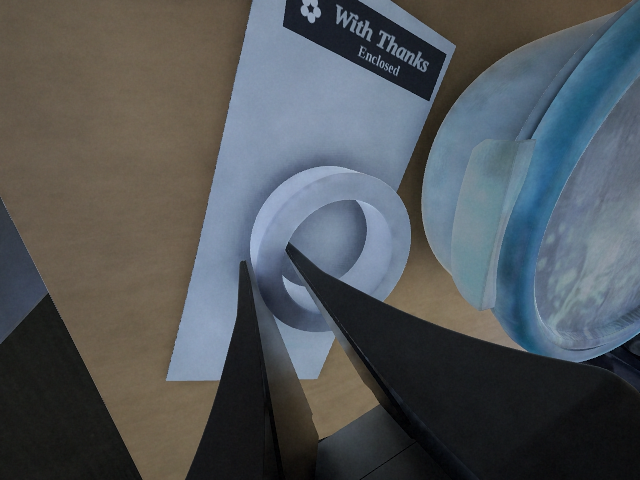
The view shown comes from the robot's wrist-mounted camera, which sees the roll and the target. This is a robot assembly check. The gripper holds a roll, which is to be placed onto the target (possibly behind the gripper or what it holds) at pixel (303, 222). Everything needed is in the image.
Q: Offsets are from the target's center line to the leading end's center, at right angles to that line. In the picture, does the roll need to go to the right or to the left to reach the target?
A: It needs to go to the left.
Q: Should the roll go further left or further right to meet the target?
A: left
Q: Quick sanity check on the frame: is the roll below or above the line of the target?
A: Below
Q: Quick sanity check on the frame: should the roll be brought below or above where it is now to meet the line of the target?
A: Above
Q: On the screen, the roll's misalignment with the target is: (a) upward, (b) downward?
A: (b) downward
